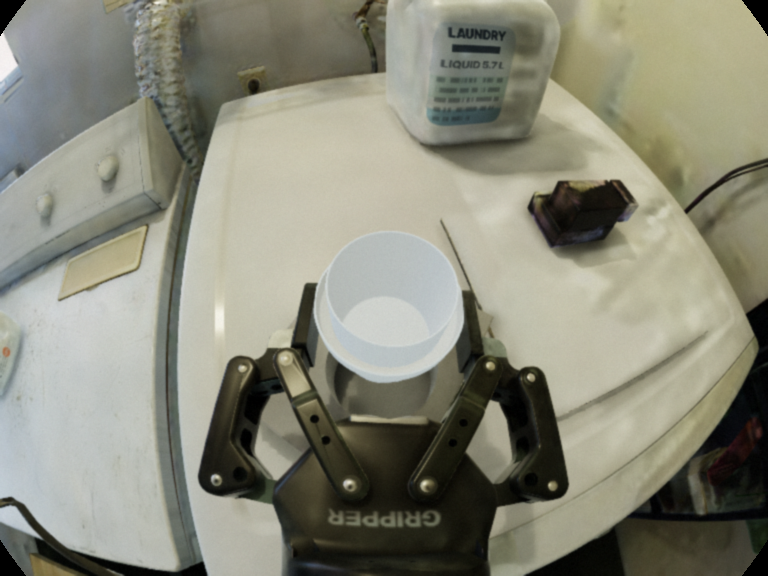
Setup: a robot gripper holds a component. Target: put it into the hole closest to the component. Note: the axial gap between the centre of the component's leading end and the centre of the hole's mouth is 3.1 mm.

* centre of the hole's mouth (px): (381, 366)
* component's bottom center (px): (384, 337)
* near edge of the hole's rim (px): (383, 422)
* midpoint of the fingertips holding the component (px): (389, 285)
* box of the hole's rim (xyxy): [325, 316, 437, 422]
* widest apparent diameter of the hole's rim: 112 px
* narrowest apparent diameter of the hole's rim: 106 px
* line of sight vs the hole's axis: 16°
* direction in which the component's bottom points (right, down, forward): [-0.06, 0.50, 0.87]
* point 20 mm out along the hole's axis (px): (380, 356)
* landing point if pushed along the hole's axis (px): (384, 338)
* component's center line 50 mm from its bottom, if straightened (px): (383, 297)
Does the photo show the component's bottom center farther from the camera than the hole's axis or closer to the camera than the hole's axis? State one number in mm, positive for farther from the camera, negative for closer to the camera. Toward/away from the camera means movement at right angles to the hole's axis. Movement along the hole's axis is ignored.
17.9
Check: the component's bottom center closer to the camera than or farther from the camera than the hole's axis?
farther
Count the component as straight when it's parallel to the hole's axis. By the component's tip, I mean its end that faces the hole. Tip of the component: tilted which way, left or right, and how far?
4° to the left
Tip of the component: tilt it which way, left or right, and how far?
4° to the right
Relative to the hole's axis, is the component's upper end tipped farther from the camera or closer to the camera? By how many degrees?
closer, 1°
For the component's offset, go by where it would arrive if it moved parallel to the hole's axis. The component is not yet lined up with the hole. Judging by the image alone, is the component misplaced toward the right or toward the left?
Toward the right
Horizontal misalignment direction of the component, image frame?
right
